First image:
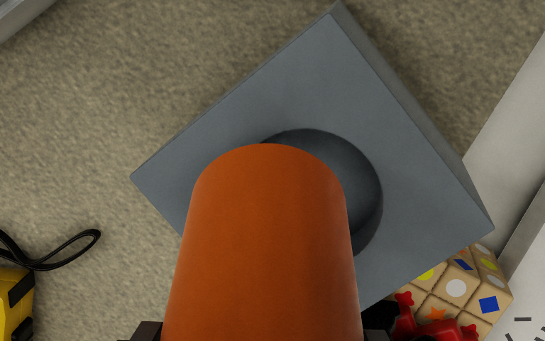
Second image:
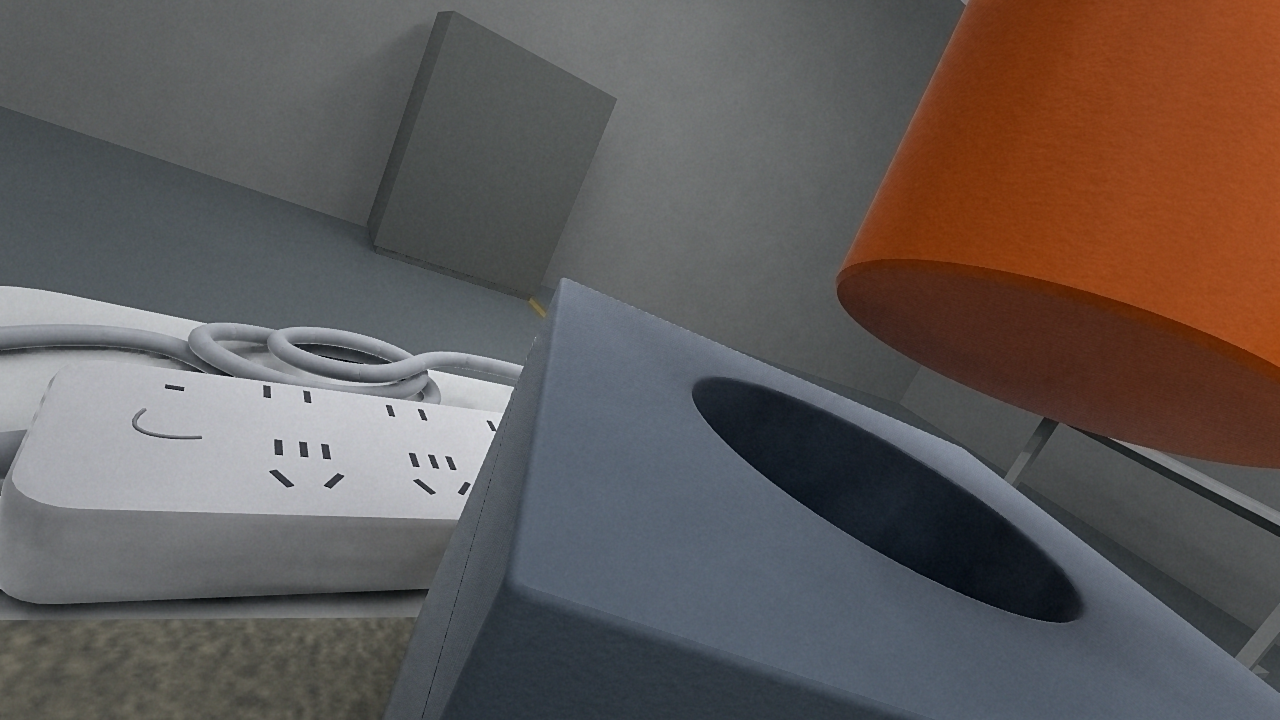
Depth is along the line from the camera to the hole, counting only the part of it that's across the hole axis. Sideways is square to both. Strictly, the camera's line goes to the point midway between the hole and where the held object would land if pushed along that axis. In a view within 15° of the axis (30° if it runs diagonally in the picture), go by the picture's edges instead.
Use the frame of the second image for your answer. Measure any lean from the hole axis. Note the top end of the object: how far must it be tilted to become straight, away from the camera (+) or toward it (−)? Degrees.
-15°

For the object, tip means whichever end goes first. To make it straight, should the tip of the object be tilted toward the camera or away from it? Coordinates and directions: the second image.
The tip should be tilted 15° away from the camera.

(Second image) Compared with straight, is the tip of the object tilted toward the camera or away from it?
The tip is tilted 15° toward the camera.

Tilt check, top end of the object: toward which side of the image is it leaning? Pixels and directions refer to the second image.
Left

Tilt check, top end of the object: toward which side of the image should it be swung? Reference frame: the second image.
Right

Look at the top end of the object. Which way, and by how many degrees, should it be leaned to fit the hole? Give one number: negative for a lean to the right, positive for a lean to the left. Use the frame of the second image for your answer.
-6°

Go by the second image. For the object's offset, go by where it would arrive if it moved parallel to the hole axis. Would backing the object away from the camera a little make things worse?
No

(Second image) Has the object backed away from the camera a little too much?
No

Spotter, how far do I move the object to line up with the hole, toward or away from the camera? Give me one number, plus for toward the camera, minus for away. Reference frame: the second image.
-6.3 mm

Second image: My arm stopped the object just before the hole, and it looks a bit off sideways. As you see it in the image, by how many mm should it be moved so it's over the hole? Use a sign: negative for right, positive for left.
+9.8 mm
